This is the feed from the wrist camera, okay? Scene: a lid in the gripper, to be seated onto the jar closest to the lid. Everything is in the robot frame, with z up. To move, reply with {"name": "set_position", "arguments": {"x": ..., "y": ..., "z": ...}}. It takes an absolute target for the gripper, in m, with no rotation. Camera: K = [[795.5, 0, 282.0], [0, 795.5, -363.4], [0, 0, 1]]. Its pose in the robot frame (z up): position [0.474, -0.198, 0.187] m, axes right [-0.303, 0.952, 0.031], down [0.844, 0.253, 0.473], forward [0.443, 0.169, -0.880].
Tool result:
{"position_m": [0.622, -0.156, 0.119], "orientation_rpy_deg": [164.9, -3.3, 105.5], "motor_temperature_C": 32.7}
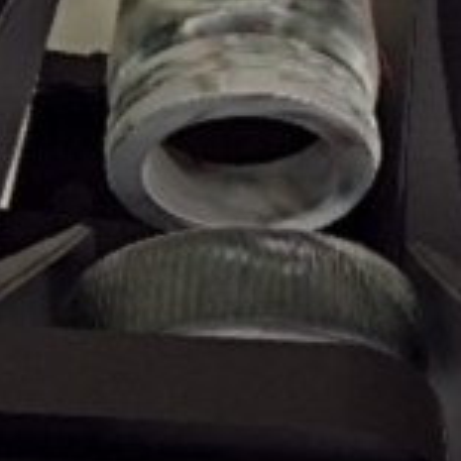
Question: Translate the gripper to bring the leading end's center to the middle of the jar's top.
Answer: {"name": "set_position", "arguments": {"x": 0.619, "y": -0.157, "z": 0.101}}
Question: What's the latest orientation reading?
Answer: [164.9, -3.3, 105.5]
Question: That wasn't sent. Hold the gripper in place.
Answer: {"name": "set_position", "arguments": {"x": 0.622, "y": -0.156, "z": 0.119}}
